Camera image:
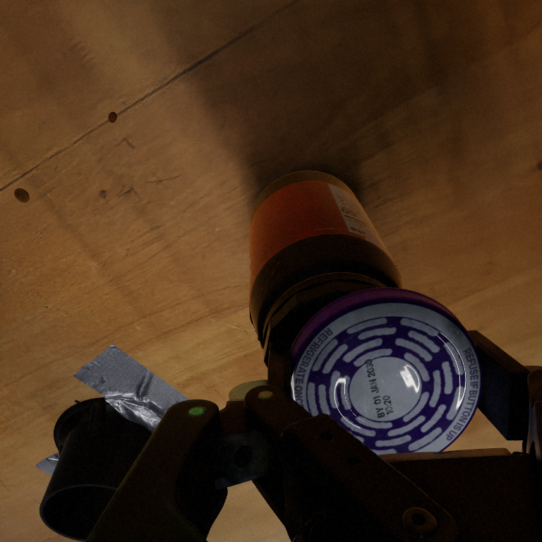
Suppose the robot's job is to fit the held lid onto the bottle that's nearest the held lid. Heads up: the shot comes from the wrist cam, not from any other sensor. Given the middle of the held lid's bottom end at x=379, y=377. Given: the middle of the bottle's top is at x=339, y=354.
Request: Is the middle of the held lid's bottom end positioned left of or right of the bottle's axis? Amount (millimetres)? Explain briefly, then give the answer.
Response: Leading end at x=379, y=377, bottle at x=339, y=354
Gap along the axis ≈ 18.6 mm
Pushed straight on, it lands at x=366, y=342
Its miss has a component of 28.9 px right
Scale that way ≈ 2.57 px/mm
Offset = 28.9 / 2.57 = 11.2 mm
Answer: Right, 11.2 mm

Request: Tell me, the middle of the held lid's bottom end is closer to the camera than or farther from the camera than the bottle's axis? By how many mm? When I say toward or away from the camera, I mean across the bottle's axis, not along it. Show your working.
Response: Leading end at x=379, y=377, bottle at x=339, y=354
Gap along the axis ≈ 18.6 mm
Pushed straight on, it lands at x=366, y=342
Its miss has a component of 3.5 px closer to the camera
Scale that way ≈ 1.93 px/mm
Offset = 3.5 / 1.93 = 1.8 mm
Answer: Closer, 1.8 mm

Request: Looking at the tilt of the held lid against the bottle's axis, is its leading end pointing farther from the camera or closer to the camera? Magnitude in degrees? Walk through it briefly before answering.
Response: If it were straight, the held lid would be seen about 47° from end-on
It's seen about 33° from end-on
Its back end leans 47 - 33 = 14° closer to the camera, so its leading end points farther from the camera
Answer: Farther, 14°
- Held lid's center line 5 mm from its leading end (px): x=382, y=384
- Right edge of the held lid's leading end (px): x=472, y=348
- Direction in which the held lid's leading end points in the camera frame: [-0.01, -0.27, 0.96]
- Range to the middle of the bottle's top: 17.5 cm
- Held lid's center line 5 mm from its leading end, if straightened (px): x=382, y=387
